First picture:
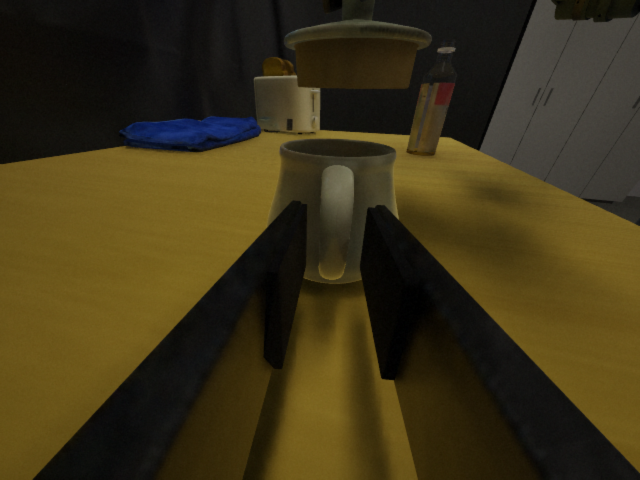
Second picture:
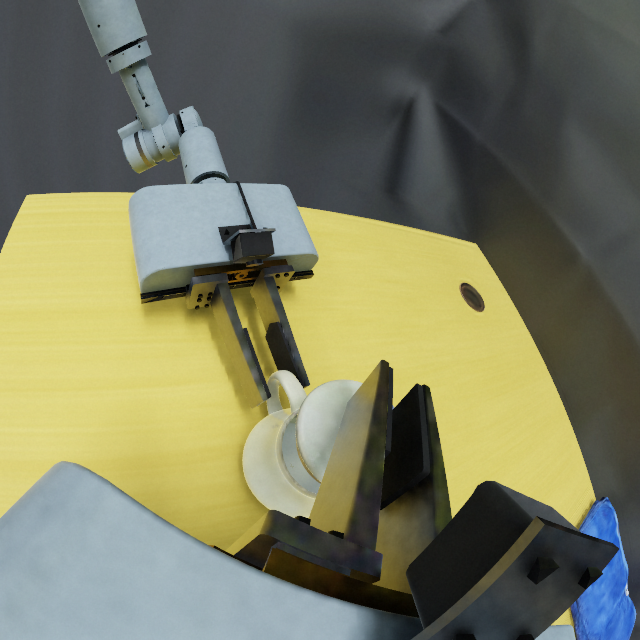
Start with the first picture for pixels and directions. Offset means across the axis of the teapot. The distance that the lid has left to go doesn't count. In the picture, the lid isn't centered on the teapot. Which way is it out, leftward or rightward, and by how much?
Rightward, 5.0 mm

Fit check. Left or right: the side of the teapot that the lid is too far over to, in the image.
Right

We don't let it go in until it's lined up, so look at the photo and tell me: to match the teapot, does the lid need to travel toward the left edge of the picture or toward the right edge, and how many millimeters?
Toward the left edge, 5.0 mm

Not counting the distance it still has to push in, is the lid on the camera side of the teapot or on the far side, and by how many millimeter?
On the far side, 1.0 mm.

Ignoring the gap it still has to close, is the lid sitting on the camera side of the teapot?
No

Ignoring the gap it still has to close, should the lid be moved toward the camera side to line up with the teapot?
Yes

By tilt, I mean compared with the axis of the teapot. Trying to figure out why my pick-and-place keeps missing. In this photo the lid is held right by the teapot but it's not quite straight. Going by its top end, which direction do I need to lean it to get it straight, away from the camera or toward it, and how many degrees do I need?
Away from the camera, 4°

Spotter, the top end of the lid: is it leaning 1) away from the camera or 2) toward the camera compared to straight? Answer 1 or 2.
2
